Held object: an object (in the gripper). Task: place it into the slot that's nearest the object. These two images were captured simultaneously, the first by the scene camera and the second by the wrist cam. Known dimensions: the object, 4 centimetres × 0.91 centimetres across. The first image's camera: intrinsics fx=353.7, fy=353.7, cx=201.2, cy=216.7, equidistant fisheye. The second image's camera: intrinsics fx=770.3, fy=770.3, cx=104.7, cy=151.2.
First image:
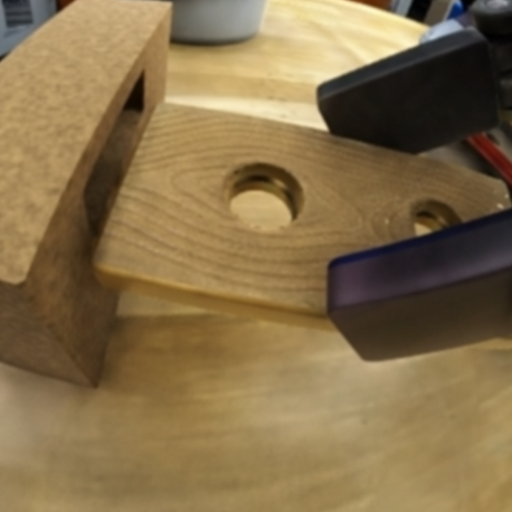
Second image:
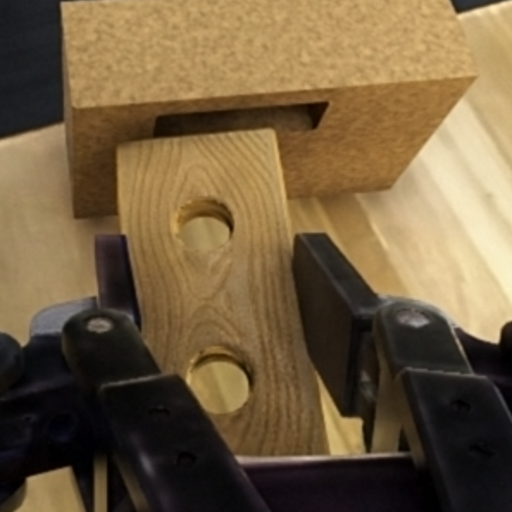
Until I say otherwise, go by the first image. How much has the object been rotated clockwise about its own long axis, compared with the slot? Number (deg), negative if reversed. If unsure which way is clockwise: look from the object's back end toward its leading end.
-9

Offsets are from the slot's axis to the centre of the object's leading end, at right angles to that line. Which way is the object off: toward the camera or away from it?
Toward the camera, 10 mm.

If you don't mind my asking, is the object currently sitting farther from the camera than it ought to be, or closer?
closer

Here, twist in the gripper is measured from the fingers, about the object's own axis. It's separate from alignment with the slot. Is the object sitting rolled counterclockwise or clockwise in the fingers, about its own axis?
Counterclockwise

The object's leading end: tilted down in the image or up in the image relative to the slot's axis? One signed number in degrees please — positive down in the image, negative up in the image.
-1

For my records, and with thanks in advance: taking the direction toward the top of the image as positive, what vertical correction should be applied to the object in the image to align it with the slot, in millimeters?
+8 mm

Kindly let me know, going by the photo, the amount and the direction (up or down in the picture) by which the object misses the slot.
Down, 8 mm

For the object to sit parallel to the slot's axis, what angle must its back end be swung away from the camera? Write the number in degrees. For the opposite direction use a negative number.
+7

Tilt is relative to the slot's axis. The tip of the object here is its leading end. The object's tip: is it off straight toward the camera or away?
Away, by 7°.
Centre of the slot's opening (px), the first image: (120, 140)
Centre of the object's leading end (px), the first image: (127, 182)
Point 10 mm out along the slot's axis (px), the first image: (164, 146)
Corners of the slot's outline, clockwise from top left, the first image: (144, 65), (143, 110), (92, 242), (82, 192)
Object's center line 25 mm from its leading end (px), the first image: (255, 206)
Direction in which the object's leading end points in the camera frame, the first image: [-0.98, -0.19, 0.10]
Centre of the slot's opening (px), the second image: (239, 123)
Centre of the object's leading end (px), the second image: (194, 142)
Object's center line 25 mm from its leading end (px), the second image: (203, 228)
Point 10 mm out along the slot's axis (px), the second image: (246, 156)
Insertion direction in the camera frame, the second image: [-0.11, -0.87, 0.49]
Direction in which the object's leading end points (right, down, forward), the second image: [-0.02, -0.83, 0.56]
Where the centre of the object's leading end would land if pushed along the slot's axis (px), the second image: (191, 126)
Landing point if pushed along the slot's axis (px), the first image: (102, 179)
